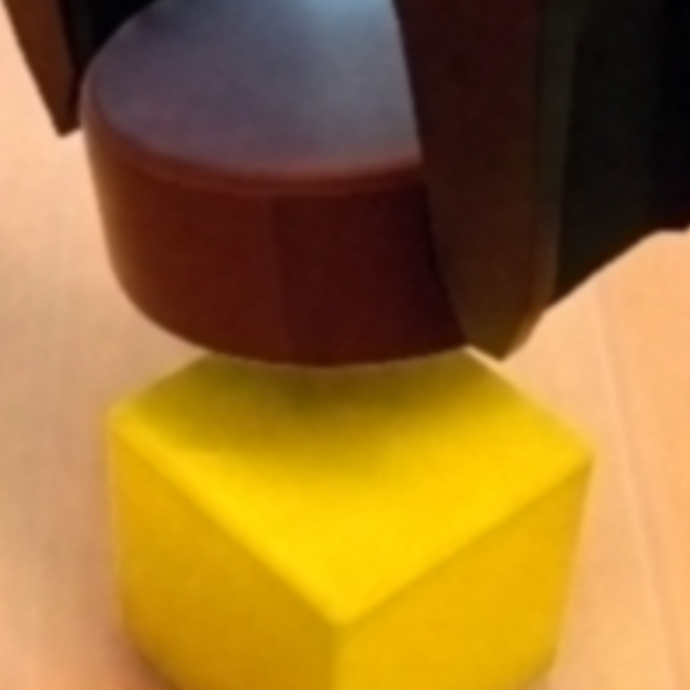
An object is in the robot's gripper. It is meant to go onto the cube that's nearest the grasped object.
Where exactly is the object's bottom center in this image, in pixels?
[364, 230]
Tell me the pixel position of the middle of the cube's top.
[348, 426]
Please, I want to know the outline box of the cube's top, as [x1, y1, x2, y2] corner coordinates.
[98, 263, 602, 621]
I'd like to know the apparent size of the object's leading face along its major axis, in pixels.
513 px
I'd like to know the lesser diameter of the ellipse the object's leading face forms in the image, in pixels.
266 px
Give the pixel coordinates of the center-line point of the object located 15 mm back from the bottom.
[346, 64]
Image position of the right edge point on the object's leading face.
[623, 210]
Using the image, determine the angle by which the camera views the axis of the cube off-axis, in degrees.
45.2°
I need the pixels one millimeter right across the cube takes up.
12.2
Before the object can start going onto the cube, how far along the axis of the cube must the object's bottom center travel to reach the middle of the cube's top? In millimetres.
10.4 mm
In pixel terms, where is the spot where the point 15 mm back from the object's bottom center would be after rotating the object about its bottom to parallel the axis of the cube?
[373, 76]
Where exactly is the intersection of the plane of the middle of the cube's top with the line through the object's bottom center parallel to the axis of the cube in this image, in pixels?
[358, 324]
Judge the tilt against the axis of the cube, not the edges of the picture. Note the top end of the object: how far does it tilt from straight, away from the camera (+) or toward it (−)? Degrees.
7.5°
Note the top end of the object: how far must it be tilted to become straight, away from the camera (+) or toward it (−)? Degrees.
-7.5°
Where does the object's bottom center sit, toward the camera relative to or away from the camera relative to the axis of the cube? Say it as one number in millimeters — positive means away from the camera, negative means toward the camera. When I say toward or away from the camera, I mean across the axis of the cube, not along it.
+12.6
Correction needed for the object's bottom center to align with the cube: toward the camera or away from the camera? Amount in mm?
Toward, 12.6 mm
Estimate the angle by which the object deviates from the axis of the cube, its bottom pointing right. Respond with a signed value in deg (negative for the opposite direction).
+8.2
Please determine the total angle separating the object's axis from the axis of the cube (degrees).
11.1°
